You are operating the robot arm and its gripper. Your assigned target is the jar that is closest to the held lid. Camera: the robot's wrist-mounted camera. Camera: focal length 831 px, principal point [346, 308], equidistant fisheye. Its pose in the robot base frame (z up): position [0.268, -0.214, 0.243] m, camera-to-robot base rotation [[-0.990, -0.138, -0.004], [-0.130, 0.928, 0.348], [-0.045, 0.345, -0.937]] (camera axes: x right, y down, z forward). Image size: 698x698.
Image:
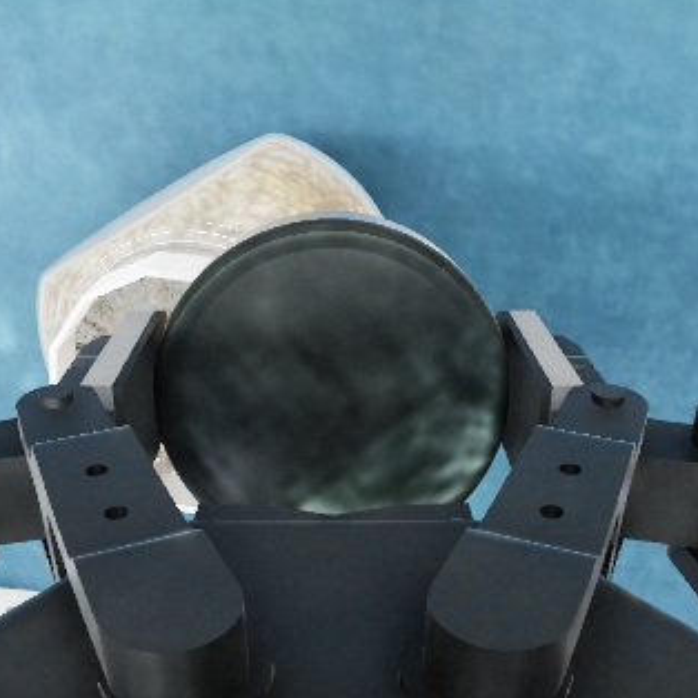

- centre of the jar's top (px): [174, 400]
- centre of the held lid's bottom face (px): [331, 376]
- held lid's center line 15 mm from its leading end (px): [332, 402]
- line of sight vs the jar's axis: 30 degrees
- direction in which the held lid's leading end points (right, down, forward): [-0.02, -0.22, 0.98]
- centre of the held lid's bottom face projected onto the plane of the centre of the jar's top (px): [333, 363]
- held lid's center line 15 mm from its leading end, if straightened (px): [326, 413]

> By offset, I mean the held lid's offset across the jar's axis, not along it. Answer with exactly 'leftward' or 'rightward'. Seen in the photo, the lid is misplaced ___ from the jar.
rightward

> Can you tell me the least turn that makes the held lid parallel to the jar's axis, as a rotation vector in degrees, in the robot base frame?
[-8, 3, 0]

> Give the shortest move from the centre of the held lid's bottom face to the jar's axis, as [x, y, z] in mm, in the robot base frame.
[31.3, 13.4, 0.0]

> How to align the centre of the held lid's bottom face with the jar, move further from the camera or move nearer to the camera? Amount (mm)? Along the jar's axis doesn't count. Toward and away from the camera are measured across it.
further, 19.8 mm

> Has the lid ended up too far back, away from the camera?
No

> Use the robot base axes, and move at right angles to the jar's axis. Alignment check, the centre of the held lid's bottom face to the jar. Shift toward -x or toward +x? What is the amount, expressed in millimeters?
+x, 31.3 mm

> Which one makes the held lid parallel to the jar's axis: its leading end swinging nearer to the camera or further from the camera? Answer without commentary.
nearer

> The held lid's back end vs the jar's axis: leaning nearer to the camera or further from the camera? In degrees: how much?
nearer, 9 degrees
